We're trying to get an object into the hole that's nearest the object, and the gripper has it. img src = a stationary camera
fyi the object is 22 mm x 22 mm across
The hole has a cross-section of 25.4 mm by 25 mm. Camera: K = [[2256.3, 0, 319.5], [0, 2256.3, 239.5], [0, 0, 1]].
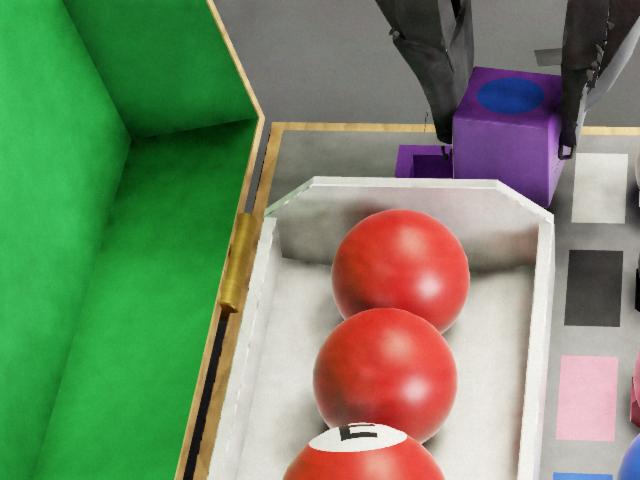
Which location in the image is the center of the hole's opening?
(461, 190)
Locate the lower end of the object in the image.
(511, 176)
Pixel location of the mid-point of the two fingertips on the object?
(507, 144)
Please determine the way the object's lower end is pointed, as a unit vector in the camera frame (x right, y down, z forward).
[0.05, 0.80, 0.59]
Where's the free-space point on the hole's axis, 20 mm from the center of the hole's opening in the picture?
(456, 124)
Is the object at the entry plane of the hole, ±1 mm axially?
no
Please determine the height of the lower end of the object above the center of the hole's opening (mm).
6.0
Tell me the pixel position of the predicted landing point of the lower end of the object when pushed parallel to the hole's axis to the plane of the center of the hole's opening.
(511, 196)
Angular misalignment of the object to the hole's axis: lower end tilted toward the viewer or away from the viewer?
toward
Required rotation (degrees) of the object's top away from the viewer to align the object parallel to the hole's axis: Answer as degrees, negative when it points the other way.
-6
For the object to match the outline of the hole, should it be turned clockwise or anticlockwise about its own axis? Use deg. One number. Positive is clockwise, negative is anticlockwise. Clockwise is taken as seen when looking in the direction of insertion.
-7
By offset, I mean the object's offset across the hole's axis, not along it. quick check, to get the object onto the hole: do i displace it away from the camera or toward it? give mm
away from the camera, 2.8 mm
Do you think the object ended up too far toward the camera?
Yes
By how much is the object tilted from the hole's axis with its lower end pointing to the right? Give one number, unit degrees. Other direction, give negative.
-2
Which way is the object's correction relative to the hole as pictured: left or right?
Left
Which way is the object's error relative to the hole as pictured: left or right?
Right
